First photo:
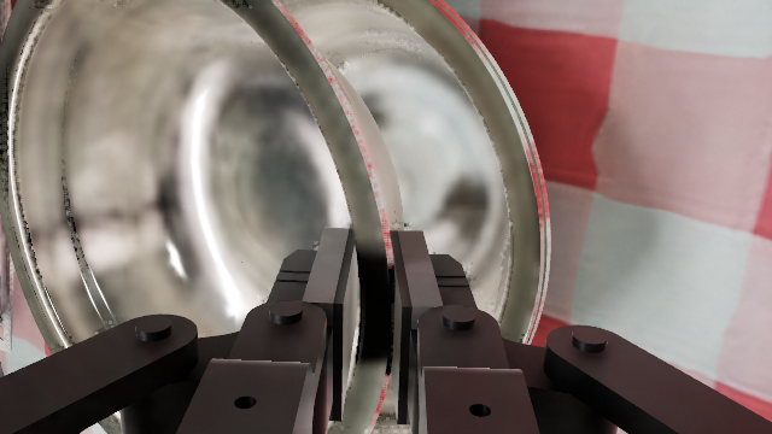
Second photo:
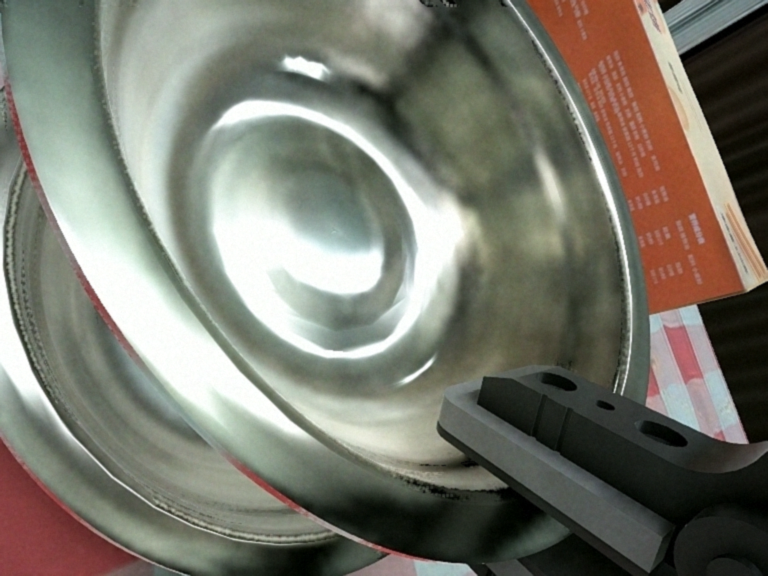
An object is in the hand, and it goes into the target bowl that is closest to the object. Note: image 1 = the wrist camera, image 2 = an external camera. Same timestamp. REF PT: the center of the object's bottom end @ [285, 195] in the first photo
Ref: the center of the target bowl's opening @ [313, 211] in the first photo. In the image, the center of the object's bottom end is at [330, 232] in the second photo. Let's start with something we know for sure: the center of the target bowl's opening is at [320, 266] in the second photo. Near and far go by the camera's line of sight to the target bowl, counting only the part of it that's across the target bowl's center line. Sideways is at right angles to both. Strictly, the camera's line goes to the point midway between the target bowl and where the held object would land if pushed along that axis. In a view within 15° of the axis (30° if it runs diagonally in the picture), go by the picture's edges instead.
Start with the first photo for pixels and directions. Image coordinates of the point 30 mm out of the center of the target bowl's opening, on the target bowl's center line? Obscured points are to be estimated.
[229, 242]
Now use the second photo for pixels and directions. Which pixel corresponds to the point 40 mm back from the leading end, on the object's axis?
[450, 153]
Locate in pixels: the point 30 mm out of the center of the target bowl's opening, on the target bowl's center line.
[402, 217]
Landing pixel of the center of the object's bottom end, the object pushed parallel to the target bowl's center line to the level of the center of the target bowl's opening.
[325, 236]
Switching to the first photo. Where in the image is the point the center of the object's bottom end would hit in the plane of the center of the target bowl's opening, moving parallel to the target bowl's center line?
[291, 193]
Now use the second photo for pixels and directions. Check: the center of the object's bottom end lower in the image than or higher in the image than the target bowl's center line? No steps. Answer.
Higher
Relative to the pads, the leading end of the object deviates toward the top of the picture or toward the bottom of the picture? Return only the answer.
Down
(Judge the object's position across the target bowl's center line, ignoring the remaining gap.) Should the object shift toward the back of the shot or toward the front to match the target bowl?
Toward the front
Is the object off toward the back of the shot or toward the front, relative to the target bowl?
Toward the back
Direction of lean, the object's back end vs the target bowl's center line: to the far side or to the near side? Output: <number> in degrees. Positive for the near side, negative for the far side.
0
